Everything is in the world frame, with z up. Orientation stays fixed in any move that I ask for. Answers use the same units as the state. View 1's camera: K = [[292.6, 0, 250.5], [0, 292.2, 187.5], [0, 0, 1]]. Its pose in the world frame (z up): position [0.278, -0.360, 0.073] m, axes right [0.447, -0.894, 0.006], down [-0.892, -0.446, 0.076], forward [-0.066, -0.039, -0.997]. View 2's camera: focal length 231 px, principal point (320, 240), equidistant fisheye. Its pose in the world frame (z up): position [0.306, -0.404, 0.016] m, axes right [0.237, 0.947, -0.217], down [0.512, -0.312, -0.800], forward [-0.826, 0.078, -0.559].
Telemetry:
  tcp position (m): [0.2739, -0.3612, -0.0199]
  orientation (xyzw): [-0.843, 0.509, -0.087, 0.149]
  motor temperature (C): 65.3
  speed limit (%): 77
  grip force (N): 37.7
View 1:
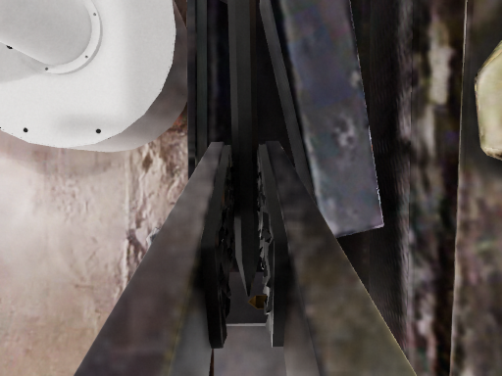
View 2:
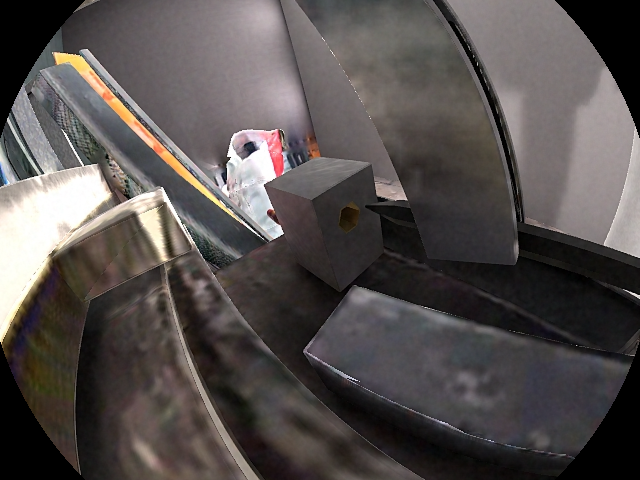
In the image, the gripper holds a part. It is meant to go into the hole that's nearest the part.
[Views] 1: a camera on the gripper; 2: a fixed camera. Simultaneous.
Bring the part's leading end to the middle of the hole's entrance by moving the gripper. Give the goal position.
[0.2733, -0.3675, -0.0228]
